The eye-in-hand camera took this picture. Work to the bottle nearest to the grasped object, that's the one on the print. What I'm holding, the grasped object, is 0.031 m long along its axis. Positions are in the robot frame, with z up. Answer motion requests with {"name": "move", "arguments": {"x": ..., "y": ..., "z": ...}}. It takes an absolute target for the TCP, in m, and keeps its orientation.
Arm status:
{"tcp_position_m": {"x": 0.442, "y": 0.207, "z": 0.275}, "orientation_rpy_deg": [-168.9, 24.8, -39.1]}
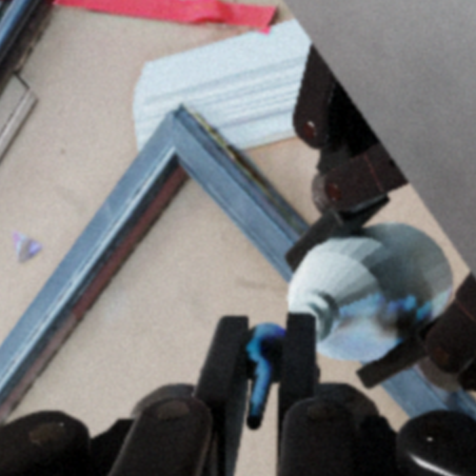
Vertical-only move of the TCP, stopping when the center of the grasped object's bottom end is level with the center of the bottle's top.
{"name": "move", "arguments": {"x": 0.442, "y": 0.207, "z": 0.257}}
